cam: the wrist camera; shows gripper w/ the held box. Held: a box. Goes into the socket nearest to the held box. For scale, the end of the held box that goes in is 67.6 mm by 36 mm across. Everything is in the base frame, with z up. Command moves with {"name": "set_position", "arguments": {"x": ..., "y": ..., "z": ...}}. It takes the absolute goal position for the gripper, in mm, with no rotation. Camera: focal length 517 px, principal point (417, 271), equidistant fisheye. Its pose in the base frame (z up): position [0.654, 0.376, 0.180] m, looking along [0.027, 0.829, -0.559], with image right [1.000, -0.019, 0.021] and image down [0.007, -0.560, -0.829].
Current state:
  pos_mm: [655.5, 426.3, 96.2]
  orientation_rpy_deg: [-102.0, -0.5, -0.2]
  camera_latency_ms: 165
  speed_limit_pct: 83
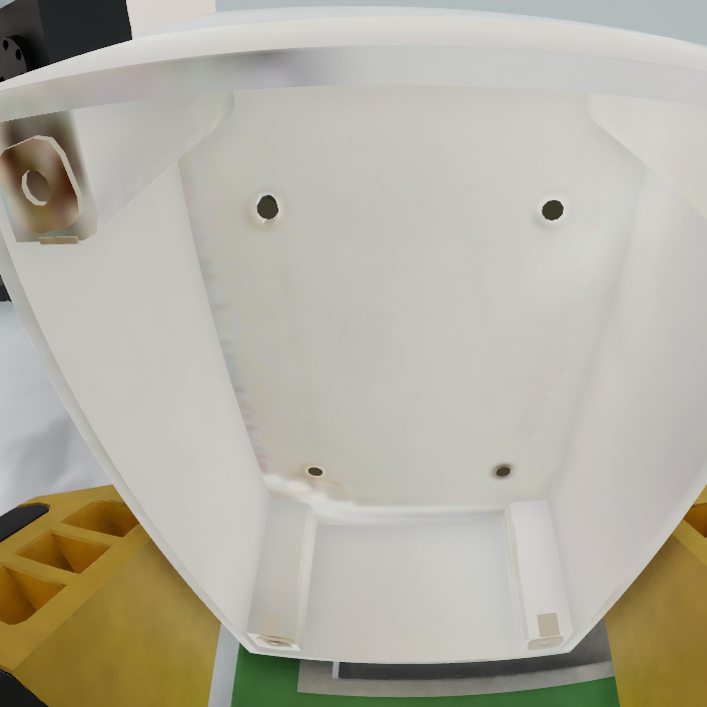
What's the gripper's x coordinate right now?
655.5
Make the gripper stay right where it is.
{"name": "set_position", "arguments": {"x": 655.5, "y": 426.3, "z": 96.2}}
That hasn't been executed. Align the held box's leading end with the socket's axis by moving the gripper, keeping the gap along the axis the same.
{"name": "set_position", "arguments": {"x": 673.0, "y": 426.2, "z": 96.2}}
